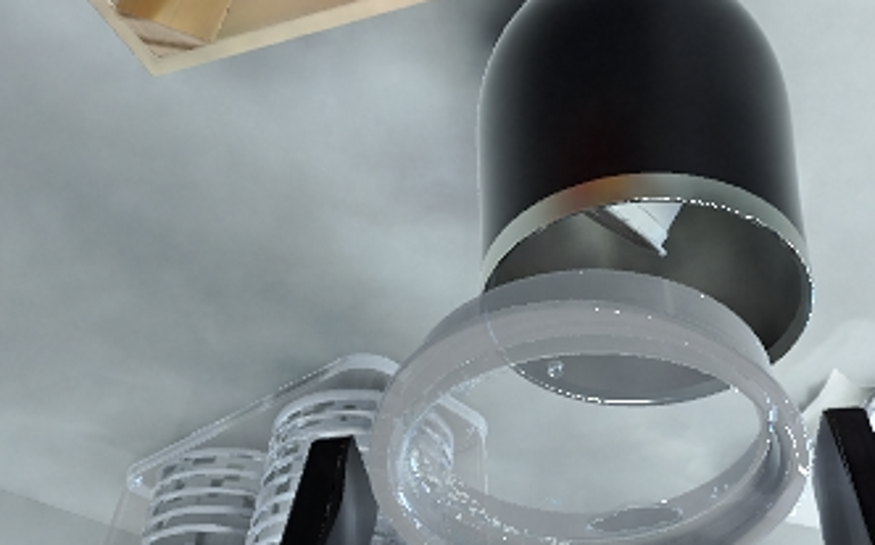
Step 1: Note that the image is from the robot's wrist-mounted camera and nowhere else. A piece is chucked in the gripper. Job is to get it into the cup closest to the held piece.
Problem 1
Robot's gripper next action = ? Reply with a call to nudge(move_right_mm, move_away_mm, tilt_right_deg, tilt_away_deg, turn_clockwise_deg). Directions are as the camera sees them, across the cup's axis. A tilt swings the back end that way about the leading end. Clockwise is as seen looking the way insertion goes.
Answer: nudge(12.4, 17.2, -1, 8, 0)
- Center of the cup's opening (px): (646, 316)
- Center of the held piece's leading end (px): (592, 408)
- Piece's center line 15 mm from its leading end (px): (594, 472)
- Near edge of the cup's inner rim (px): (645, 202)
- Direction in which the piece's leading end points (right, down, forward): [-0.04, -0.64, 0.77]
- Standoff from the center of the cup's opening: 35.2 mm
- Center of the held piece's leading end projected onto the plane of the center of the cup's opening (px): (590, 271)
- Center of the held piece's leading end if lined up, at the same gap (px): (656, 450)
